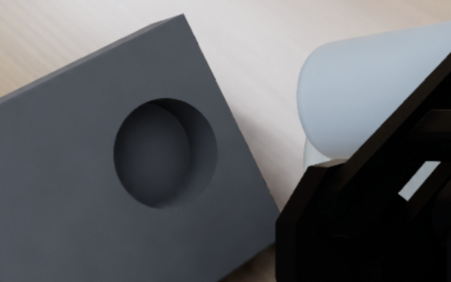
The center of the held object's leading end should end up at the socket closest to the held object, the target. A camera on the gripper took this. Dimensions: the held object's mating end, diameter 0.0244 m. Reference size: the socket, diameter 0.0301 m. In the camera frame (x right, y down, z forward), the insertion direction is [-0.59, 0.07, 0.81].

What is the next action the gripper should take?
Swing the held object's back end 17 degrees nearer to the camera, pivoting on its leading end. Shift the held object 8.8 mm toward the bottom of the picture. Then slide it straight in.
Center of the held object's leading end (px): x=333, y=102
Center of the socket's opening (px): x=167, y=153
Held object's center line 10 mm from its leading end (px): x=372, y=97
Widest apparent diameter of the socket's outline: 111 px
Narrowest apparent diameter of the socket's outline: 103 px
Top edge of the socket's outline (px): x=163, y=98
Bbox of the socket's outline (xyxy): [113, 98, 217, 209]
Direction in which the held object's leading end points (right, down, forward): [-0.80, 0.11, 0.59]
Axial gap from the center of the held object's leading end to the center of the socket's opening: 83.7 mm
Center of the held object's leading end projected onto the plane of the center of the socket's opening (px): x=164, y=121
